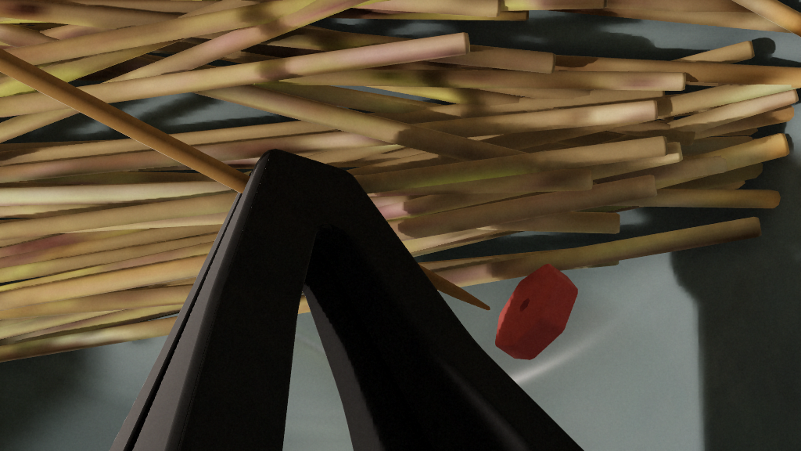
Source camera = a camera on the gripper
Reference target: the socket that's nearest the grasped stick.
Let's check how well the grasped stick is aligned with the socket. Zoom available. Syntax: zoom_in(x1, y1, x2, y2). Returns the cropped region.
zoom_in(420, 260, 540, 380)
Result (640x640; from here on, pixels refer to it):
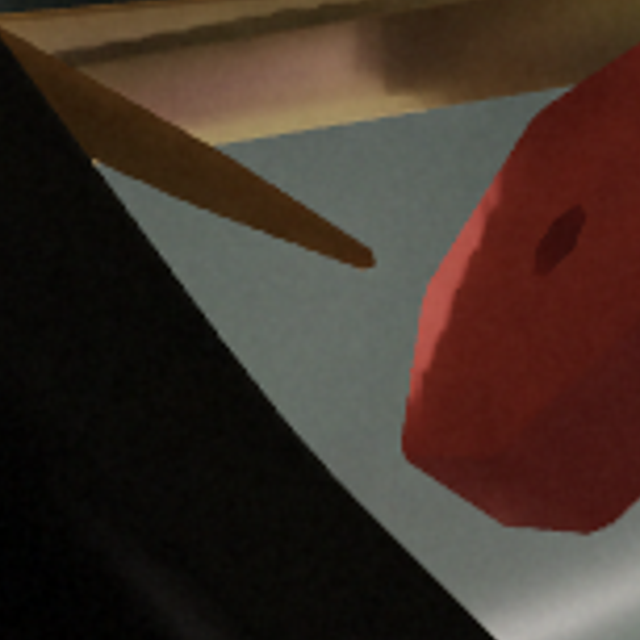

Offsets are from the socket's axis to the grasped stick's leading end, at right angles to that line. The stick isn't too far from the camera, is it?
Yes, it is.

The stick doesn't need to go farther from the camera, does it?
No, it doesn't.

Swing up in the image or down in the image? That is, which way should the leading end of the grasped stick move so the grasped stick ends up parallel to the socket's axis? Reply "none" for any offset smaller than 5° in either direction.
down

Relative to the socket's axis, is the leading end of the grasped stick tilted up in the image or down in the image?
up

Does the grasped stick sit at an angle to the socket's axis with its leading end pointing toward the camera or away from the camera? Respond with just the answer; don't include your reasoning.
away
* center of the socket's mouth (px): [558, 240]
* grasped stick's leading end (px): [376, 264]
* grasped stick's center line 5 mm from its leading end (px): [234, 192]
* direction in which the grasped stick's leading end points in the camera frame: [0.83, 0.44, 0.34]
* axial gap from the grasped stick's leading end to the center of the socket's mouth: 3 mm
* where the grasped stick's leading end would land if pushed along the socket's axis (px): [457, 320]
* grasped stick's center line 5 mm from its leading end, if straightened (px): [238, 171]
